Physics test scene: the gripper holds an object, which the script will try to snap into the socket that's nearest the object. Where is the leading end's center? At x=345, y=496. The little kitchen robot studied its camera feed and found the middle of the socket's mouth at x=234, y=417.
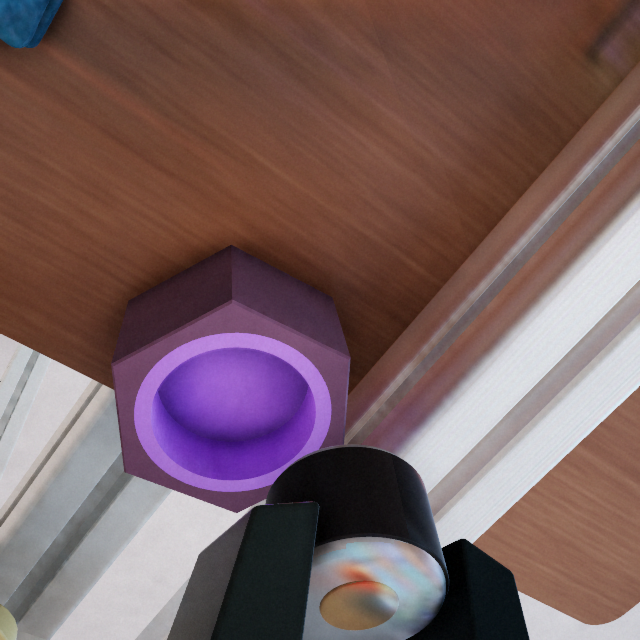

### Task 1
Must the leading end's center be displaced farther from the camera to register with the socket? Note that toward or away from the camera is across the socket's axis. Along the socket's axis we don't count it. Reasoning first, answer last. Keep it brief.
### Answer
Leading end at x=345, y=496, socket at x=234, y=417
Gap along the axis ≈ 27.2 mm
Pushed straight in, it lands at x=327, y=416
Its miss has a component of 10.2 px farther from the camera
Scale that way ≈ 3.43 px/mm
Offset = 10.2 / 3.43 = 3.0 mm
Answer: No

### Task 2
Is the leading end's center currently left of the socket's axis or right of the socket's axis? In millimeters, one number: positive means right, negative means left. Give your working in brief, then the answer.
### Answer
Leading end at x=345, y=496, socket at x=234, y=417
Gap along the axis ≈ 27.2 mm
Pushed straight in, it lands at x=327, y=416
Its miss has a component of 92.5 px right
Scale that way ≈ 4.26 px/mm
Offset = 92.5 / 4.26 = 21.7 mm
Answer: 21.7

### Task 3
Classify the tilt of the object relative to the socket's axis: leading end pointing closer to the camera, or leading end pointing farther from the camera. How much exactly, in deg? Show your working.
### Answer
If it were straight, the object would be seen about 44° from end-on
It's seen about 48° from end-on
Its tail end leans 48 - 44 = 4° farther from the camera, so its leading end points closer to the camera
Answer: 4 degrees closer

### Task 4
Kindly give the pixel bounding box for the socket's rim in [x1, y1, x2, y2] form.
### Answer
[151, 347, 315, 480]

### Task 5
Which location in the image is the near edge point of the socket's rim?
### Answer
x=223, y=348

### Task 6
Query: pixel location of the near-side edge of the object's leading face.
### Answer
x=341, y=440

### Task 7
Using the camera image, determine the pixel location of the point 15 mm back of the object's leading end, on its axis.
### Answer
x=353, y=558

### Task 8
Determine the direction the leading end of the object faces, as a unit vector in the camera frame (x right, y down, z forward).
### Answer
[-0.07, -0.55, 0.83]

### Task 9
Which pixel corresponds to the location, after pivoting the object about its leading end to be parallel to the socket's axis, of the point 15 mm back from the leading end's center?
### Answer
x=357, y=554

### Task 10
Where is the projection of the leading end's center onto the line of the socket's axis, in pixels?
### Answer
x=236, y=500

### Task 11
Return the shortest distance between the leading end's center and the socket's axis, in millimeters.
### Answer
21.9
